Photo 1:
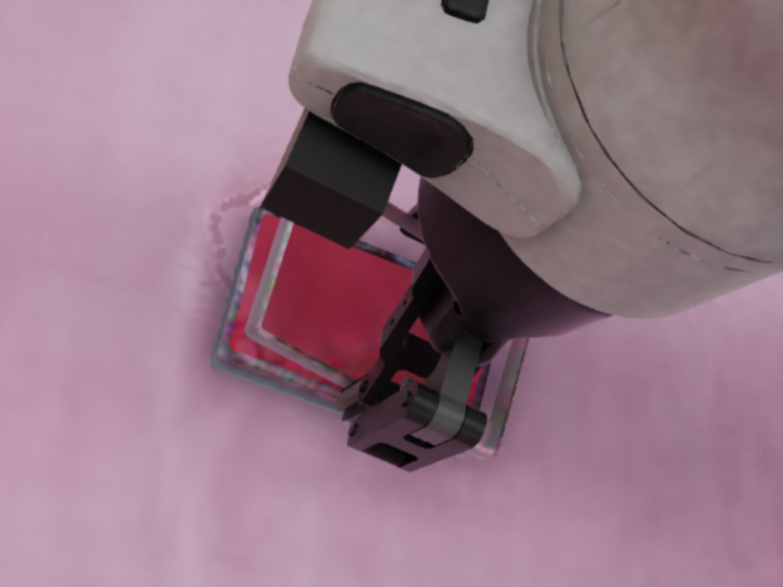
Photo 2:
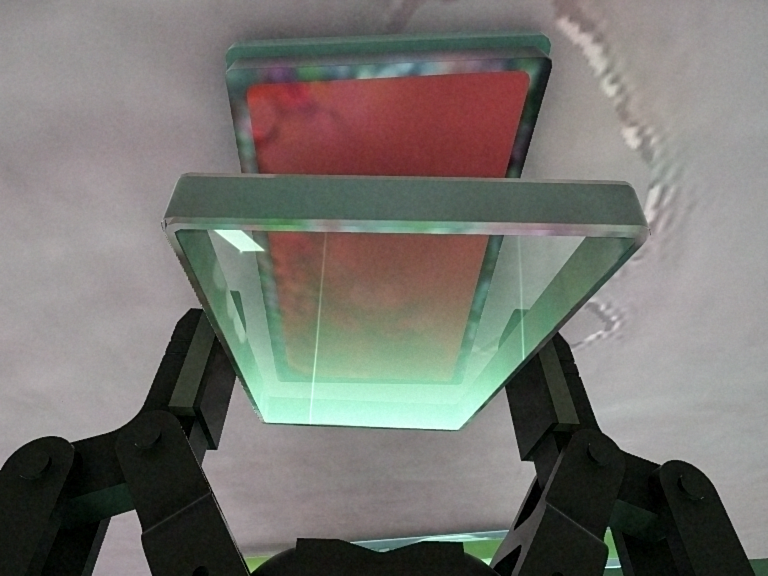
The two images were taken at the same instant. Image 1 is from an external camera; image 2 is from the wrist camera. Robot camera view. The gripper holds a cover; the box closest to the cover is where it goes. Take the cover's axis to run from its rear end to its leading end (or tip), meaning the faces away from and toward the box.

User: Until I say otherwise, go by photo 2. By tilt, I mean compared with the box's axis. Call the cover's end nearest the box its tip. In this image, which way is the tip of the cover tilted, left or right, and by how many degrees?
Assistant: Right, 2 degrees

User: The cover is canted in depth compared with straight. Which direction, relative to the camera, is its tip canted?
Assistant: Toward the camera

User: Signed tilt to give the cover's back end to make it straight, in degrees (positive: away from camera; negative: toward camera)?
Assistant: -16°

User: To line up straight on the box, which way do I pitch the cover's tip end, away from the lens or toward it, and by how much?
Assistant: Away from the lens, 16°

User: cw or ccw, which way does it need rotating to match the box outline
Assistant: ccw

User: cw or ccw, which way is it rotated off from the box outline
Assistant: cw

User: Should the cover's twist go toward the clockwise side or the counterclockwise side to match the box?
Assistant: counterclockwise

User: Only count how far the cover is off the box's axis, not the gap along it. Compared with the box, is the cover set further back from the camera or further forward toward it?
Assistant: Further back
